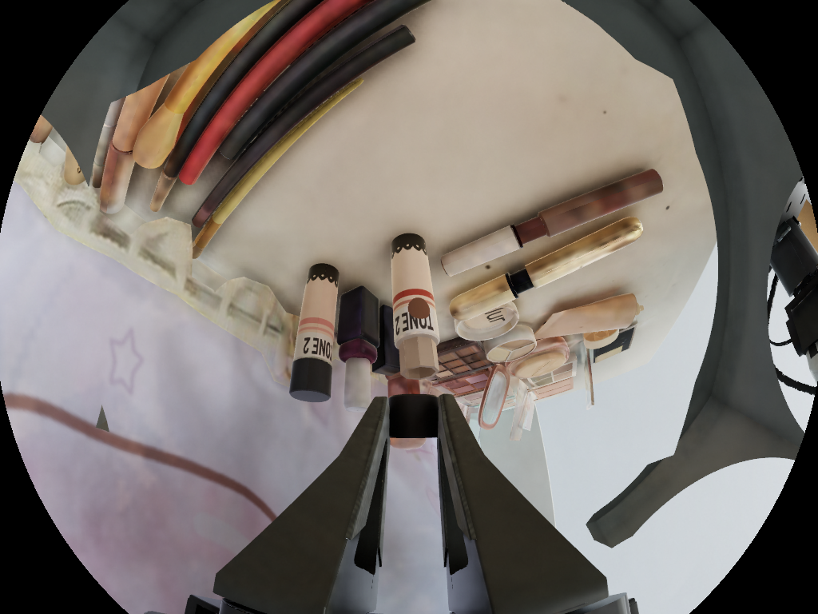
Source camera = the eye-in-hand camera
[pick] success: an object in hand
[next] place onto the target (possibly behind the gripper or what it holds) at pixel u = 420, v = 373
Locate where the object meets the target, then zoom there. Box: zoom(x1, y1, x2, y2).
zoom(370, 360, 480, 470)
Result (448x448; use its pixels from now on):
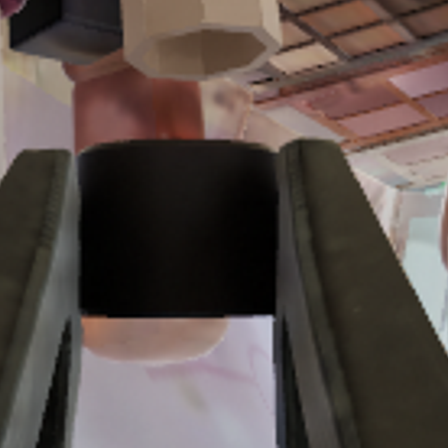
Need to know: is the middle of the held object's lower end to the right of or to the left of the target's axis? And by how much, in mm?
Left, 3.2 mm
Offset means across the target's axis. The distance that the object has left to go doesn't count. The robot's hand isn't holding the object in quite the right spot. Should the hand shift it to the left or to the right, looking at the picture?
It should shift it to the right.
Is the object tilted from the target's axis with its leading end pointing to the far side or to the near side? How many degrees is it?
Near side, 9°
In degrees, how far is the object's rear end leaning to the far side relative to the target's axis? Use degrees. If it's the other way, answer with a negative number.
9
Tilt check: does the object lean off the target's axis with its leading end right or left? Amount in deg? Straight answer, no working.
Right, 4°
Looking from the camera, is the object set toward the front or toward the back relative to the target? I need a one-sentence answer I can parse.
It is set toward the back.
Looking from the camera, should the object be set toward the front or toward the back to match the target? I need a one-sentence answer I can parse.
It should be set toward the front.
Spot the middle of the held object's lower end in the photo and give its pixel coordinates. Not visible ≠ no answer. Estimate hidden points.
(178, 152)
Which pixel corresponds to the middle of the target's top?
(204, 53)
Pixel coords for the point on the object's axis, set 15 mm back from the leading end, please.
(178, 307)
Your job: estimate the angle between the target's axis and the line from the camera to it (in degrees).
69°
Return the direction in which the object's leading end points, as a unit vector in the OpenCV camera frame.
[0.00, -0.90, 0.43]
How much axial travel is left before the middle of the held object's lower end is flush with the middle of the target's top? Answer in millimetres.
9.0 mm
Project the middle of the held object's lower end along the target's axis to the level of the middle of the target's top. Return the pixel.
(171, 66)
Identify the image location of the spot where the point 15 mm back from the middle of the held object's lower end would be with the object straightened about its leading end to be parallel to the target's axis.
(190, 304)
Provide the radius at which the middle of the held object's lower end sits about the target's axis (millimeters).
4.1 mm
